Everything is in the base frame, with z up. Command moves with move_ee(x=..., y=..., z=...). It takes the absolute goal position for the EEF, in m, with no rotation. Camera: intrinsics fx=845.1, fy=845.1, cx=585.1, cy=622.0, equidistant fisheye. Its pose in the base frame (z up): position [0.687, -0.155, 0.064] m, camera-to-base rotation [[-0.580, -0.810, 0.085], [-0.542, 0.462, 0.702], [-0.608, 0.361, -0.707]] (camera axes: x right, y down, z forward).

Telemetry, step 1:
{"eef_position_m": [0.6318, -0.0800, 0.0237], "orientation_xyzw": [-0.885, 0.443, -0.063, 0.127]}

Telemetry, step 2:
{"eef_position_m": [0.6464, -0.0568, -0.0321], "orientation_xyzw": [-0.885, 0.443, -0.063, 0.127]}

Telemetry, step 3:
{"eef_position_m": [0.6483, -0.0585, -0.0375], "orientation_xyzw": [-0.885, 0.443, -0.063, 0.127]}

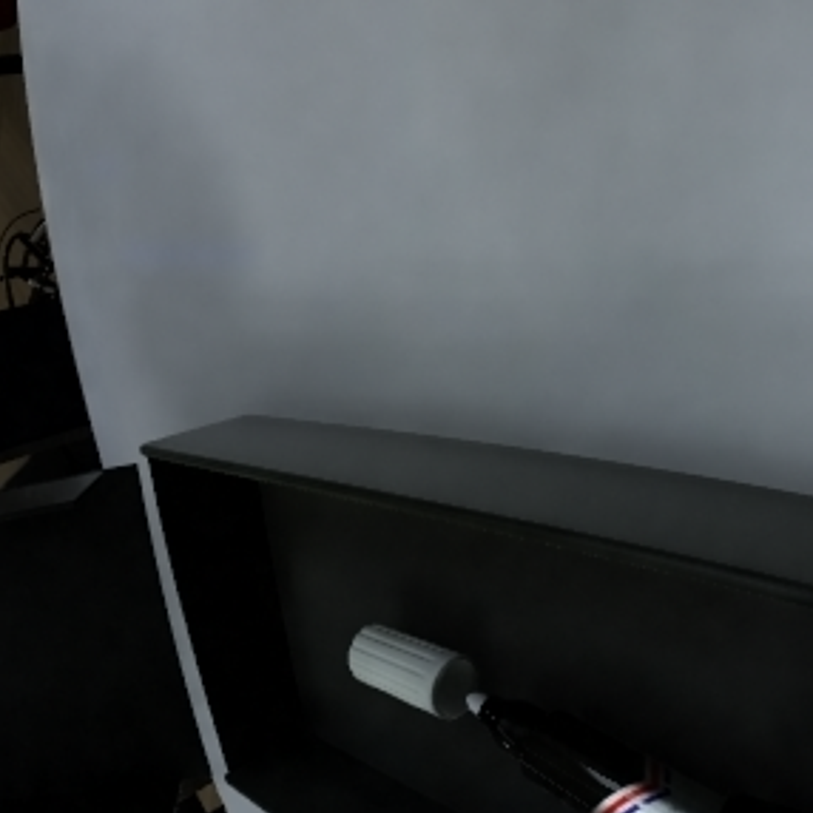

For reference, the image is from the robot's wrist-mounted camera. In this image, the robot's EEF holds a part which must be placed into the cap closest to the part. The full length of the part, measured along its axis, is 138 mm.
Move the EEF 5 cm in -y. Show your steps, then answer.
Now at [0.6483, -0.0585, -0.0375]
Move by [0.0000, -0.0500, 0.0000]
x: 0.6483 + 0.0000 = 0.6483
y: -0.0585 - 0.0500 = -0.1085
z: -0.0375 + 0.0000 = -0.0375
Final answer: move_ee(x=0.6483, y=-0.1085, z=-0.0375)
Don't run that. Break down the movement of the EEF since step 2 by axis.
[0.0019, -0.0017, -0.0054]
